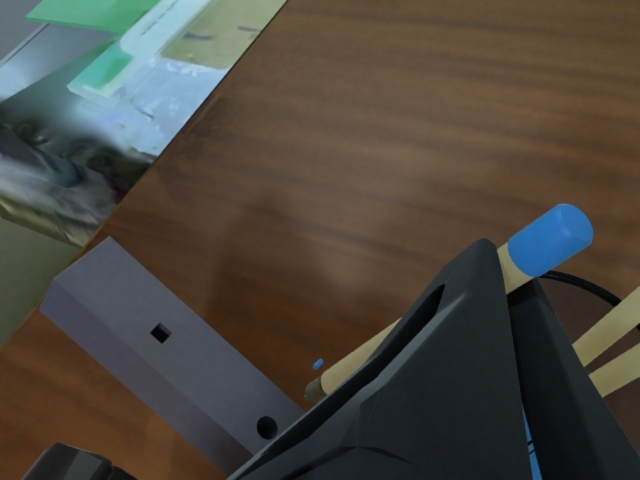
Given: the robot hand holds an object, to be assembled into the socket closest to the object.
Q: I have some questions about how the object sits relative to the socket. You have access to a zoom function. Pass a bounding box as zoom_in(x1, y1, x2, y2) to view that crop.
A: zoom_in(200, 310, 370, 480)
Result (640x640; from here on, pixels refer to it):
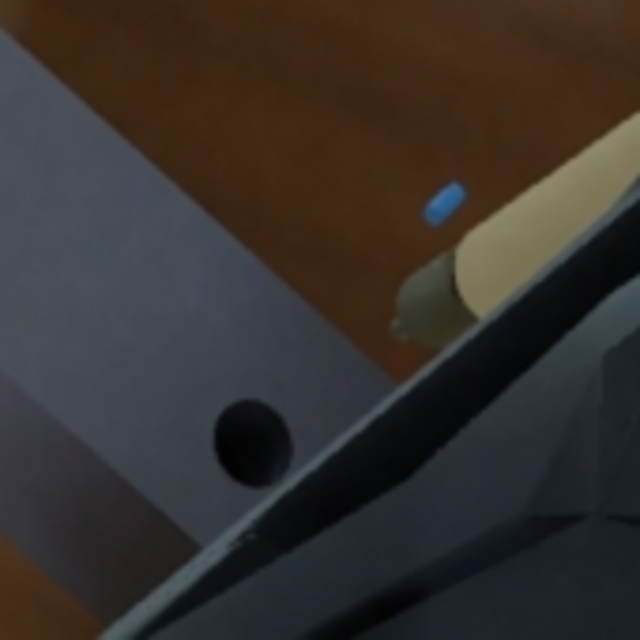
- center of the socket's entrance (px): (253, 443)
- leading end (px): (394, 333)
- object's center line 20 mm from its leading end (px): (501, 262)
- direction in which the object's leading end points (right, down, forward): [-0.45, 0.49, 0.75]
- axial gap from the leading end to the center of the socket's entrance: 30.4 mm
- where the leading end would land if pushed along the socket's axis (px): (238, 435)

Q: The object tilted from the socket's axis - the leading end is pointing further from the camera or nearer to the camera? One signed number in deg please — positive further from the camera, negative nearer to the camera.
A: +6

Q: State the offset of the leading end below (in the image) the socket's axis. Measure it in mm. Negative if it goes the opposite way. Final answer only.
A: -1.4
